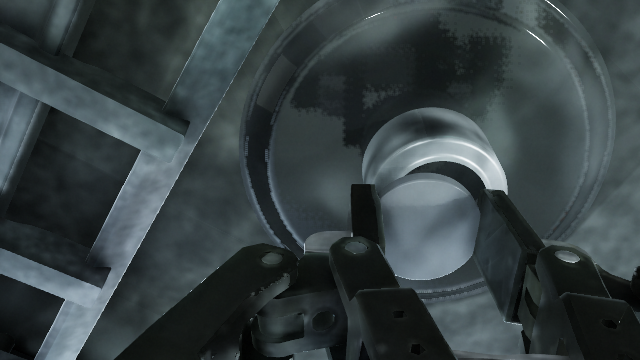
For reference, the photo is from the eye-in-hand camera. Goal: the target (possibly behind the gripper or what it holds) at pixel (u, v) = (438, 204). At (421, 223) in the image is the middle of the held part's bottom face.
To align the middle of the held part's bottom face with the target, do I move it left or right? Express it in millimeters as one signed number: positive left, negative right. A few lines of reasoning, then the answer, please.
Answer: Leading end at (421, 223), target at (438, 204)
Gap along the axis ≈ 7.7 mm
Pushed straight on, it lands at (417, 210)
Its miss has a component of 21.0 px left
Scale that way ≈ 3.19 px/mm
Offset = 21.0 / 3.19 = 6.6 mm
Answer: -6.6
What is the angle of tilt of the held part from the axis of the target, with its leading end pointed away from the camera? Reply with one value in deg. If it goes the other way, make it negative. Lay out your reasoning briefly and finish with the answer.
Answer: If it were straight, the held part would be seen about 34° from end-on
It's seen about 30° from end-on
Its back end leans 34 - 30 = 4° closer to the camera, so its leading end points farther from the camera
Answer: 4
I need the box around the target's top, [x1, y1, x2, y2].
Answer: [387, 158, 490, 246]
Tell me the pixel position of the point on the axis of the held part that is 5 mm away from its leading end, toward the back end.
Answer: (423, 231)
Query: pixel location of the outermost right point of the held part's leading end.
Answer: (477, 207)
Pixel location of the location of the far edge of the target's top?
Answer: (449, 245)
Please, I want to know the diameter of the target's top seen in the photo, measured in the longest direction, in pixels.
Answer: 105 px
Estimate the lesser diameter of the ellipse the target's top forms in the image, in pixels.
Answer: 87 px
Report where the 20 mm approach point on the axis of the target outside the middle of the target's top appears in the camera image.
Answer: (449, 240)
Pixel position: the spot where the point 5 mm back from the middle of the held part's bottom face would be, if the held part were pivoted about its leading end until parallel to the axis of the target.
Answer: (423, 232)
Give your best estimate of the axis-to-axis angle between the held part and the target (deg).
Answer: 4°
